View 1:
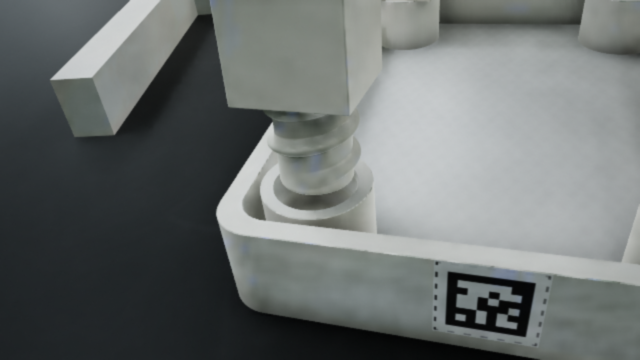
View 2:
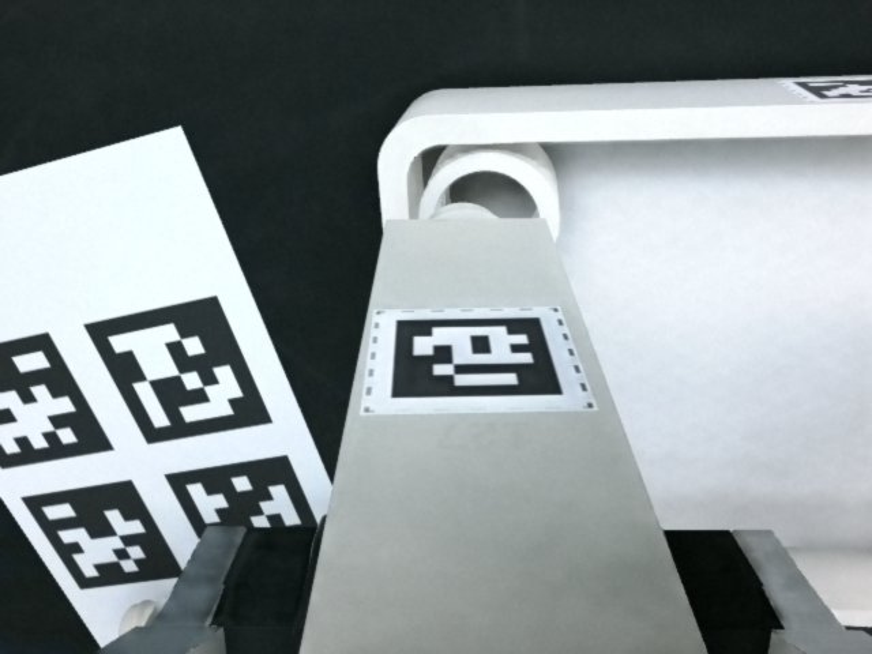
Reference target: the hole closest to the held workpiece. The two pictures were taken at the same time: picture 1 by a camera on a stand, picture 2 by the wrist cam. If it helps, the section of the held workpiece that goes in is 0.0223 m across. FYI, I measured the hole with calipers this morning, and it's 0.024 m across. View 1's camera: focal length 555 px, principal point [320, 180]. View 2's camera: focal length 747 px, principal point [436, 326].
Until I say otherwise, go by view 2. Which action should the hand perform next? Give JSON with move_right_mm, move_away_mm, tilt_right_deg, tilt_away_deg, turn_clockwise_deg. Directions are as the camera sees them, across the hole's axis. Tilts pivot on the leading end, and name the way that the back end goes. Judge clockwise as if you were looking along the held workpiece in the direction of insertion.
{"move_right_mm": 4.4, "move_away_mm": -3.9, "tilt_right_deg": -6, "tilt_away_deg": 2, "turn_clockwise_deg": 0}
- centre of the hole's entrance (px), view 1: [315, 182]
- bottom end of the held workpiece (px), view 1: [317, 176]
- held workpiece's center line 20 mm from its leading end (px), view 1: [311, 109]
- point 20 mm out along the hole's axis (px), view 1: [307, 122]
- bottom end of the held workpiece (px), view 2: [462, 243]
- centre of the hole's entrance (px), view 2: [486, 222]
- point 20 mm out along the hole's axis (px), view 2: [480, 255]
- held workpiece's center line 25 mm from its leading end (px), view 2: [465, 289]
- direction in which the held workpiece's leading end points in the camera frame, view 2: [0.01, -0.46, 0.89]
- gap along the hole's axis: 6 mm
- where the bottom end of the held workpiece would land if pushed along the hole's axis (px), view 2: [464, 234]
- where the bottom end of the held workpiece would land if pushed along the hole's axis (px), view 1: [319, 194]
